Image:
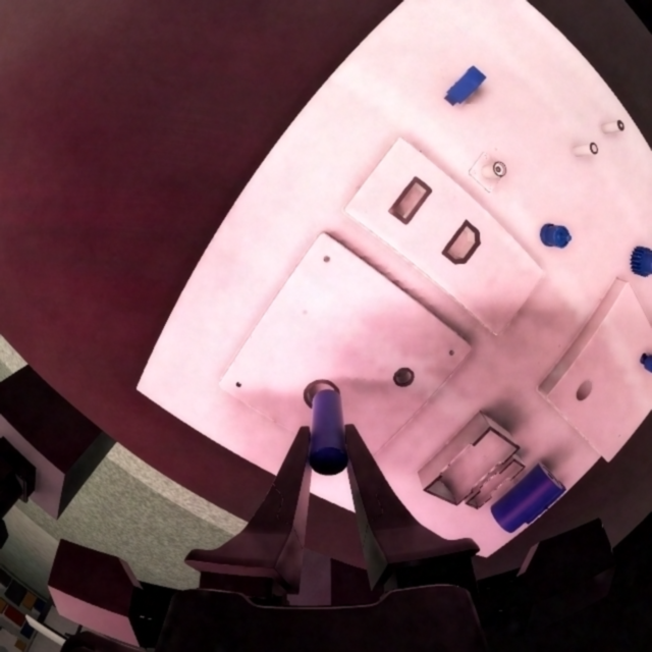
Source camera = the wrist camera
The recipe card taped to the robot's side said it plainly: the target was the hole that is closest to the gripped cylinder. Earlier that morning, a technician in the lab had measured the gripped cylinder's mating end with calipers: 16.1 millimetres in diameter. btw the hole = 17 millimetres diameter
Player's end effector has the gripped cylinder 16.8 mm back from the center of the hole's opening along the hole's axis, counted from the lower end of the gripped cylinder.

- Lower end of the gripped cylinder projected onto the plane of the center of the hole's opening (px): [327, 386]
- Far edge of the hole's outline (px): [321, 408]

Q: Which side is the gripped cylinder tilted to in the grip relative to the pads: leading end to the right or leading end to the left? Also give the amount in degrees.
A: Right, 0.7°
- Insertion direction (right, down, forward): [0.00, -0.32, 0.95]
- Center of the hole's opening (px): [321, 396]
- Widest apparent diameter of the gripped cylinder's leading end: 30 px
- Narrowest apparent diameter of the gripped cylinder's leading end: 25 px
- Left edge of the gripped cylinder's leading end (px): [312, 401]
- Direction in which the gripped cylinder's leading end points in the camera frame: [0.00, -0.30, 0.95]
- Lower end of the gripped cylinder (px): [327, 401]

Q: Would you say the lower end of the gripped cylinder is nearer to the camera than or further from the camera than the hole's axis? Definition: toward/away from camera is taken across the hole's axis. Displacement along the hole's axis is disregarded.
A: Nearer

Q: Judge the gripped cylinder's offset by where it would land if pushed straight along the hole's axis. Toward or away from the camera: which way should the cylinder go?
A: Away from the camera
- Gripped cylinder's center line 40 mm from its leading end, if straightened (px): [327, 449]

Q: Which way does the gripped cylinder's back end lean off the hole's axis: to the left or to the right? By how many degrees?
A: Right, 0.2°
